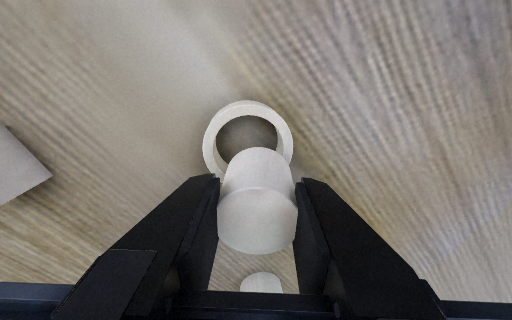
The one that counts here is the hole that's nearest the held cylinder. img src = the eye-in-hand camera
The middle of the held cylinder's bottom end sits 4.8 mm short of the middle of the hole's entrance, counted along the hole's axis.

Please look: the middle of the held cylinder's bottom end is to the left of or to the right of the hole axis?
right

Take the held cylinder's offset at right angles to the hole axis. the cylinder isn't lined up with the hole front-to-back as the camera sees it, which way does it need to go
forward, toward the camera

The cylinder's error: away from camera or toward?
Away from the camera.

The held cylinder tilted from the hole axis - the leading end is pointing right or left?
right

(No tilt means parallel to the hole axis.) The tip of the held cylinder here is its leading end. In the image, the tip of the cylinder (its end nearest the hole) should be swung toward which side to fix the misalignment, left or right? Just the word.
left

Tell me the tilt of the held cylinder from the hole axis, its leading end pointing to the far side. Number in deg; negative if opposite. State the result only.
-3

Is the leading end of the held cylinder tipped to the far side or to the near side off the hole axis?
near side

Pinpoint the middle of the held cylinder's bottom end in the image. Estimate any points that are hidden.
(258, 176)

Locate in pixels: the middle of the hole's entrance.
(248, 151)

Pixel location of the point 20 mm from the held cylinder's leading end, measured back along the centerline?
(257, 203)

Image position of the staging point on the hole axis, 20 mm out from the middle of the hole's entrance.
(252, 169)

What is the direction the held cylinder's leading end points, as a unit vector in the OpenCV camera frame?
[0.03, -0.45, 0.89]

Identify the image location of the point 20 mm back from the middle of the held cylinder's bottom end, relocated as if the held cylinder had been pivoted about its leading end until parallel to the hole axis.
(264, 200)

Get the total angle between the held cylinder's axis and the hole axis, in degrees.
8 degrees
